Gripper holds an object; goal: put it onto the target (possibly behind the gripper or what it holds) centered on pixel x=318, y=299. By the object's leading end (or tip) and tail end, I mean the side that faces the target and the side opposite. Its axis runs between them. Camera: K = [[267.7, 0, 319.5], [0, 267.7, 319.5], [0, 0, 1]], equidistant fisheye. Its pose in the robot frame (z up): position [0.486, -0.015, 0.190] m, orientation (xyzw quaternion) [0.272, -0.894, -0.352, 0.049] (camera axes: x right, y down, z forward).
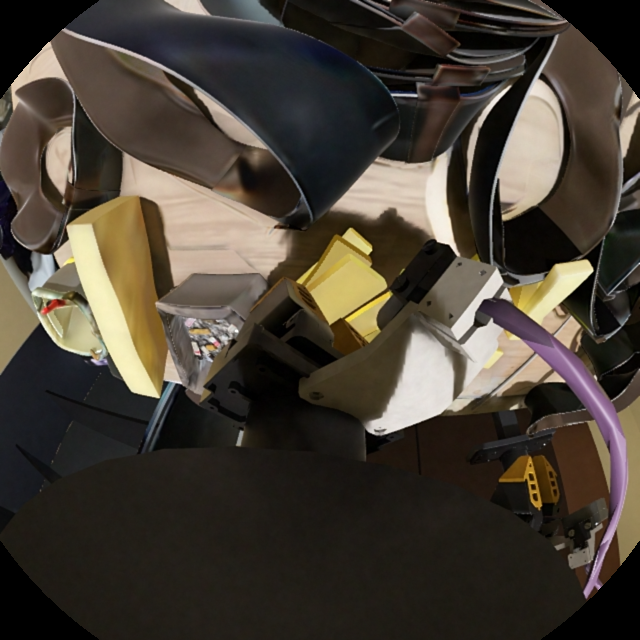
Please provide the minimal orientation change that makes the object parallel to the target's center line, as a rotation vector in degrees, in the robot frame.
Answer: [1, 0, 0]
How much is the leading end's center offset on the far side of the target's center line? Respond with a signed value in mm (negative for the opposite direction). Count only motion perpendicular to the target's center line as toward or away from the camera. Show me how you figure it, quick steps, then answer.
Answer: Leading end at x=317, y=303, target at x=318, y=299
Gap along the axis ≈ 8.4 mm
Pushed straight on, it lands at x=318, y=296
Its miss has a component of 2.9 px closer to the camera
Scale that way ≈ 1.06 px/mm
Offset = 2.9 / 1.06 = 2.7 mm
Final answer: -2.7
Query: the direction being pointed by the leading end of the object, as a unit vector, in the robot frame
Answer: [0.01, -0.01, -1.00]
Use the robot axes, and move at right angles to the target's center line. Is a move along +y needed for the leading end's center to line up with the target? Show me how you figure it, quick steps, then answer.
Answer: Move right ≈ -0.3 mm, along [-0.92, -0.39, 0.00]
Move farther from the camera ≈ 2.8 mm, along [-0.39, 0.92, 0.00]
y: -0.3 × -0.39 + 2.8 × 0.92 = 2.7 mm
Final answer: Yes
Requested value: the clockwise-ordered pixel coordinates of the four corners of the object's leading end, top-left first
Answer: x=262, y=323, x=352, y=248, x=383, y=279, x=291, y=344
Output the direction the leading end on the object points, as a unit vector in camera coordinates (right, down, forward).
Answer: [0.11, -0.67, 0.74]
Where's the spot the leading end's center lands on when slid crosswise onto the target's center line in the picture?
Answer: x=316, y=306
